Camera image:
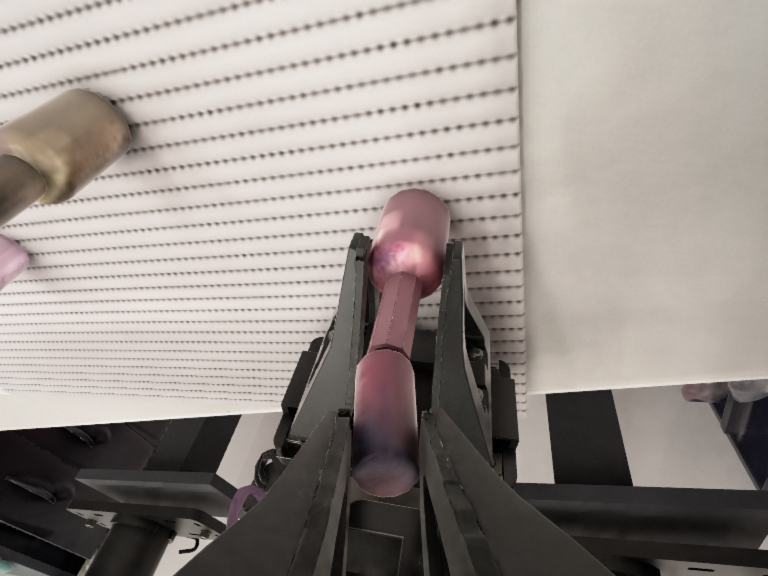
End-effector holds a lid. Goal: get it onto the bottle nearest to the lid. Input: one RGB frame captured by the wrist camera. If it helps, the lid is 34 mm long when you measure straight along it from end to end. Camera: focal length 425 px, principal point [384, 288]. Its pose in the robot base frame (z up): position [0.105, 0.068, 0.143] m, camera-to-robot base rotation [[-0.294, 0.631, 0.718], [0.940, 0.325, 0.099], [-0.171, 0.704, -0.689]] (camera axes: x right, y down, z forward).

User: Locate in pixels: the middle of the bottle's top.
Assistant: [388, 357]

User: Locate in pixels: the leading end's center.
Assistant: [384, 372]

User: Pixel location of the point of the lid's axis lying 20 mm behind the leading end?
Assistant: [385, 426]

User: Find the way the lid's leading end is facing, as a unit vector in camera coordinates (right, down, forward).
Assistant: [0.00, -0.47, 0.88]

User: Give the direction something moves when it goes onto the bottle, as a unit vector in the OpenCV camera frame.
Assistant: [0.17, -0.70, 0.69]

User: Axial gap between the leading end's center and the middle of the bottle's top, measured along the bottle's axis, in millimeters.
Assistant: 5 mm

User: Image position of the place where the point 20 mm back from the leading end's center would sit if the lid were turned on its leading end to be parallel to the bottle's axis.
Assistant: [370, 440]

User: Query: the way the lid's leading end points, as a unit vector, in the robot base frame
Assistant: [0.34, -0.07, -0.94]

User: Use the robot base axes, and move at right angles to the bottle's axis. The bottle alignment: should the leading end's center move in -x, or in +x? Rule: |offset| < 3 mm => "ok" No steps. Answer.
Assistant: ok

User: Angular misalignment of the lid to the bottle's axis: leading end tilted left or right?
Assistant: left

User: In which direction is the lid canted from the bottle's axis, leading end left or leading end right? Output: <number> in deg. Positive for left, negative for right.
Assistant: 8

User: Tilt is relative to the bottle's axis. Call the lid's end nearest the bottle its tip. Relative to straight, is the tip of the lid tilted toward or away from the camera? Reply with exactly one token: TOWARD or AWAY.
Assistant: AWAY

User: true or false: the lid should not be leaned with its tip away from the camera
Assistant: true

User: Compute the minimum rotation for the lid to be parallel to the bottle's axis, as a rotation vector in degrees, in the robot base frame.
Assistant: [4, 20, 0]
